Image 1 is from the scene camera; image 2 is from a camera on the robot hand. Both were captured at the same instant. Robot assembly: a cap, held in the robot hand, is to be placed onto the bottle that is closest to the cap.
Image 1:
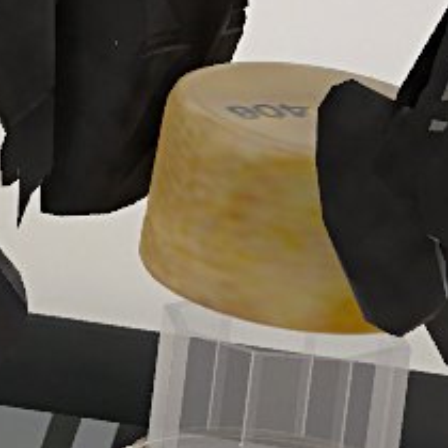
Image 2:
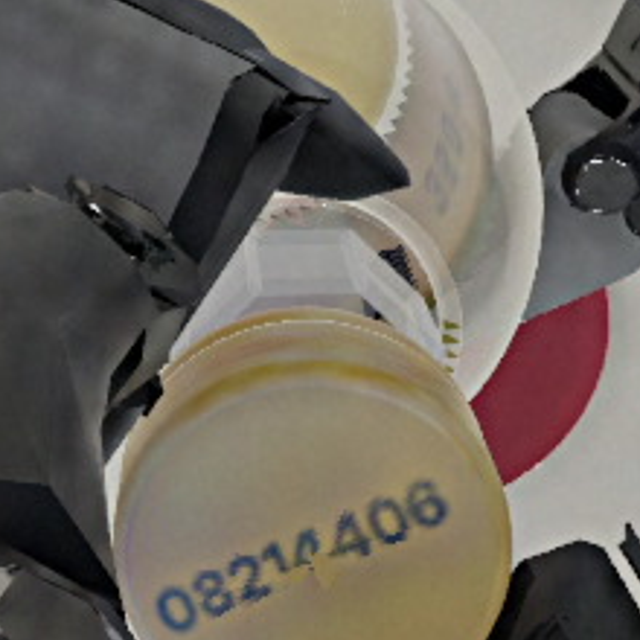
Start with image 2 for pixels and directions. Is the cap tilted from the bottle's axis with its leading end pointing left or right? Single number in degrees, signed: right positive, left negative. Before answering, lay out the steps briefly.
Leading end at [302, 479]
10 mm back along its center line: [307, 525]
If it were straight, that would be at [310, 536]
The difference has a component of 1.6 px left
At about 13.43 px/mm, that's 1.6 / 13.43 = 0.1 mm
Its back end leans asin(0.1 / 10) = 1° that way, so its leading end points right
Answer: +1
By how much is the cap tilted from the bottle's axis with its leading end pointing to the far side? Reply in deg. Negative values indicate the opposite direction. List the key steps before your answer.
If it were straight, the cap would be seen about 25° from end-on
It's seen about 20° from end-on
Its back end leans 25 - 20 = 5° to the near side, so its leading end points to the far side
Answer: +5
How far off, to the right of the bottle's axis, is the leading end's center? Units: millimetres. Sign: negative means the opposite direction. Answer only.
-1.5
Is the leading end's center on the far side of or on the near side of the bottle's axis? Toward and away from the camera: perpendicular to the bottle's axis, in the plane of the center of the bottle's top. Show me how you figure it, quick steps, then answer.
Image 2: leading end at [302, 479], bottle at [308, 406]
Image 1: leading end at [290, 278], bottle at [286, 325]
Let g be the gap along the axis, d the offset away from image 2's camera, and s the offset to the right in image 2
s ≈ -1.5 mm
In image 2 it looks 5.7 mm out along the axis: 0.39 g + 0.92 d + 0.01 s = 5.7
In image 1 it looks 4.4 mm out along the axis: 0.97 g + 0.24 d - 0.08 s = 4.4
Solving: g = 3.2 mm, d = 4.9 mm
Answer: far side
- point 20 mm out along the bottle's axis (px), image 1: [312, 118]
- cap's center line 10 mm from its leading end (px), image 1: [307, 179]
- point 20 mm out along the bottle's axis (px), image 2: [328, 516]
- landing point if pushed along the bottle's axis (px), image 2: [299, 463]
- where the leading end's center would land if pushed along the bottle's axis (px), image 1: [286, 311]
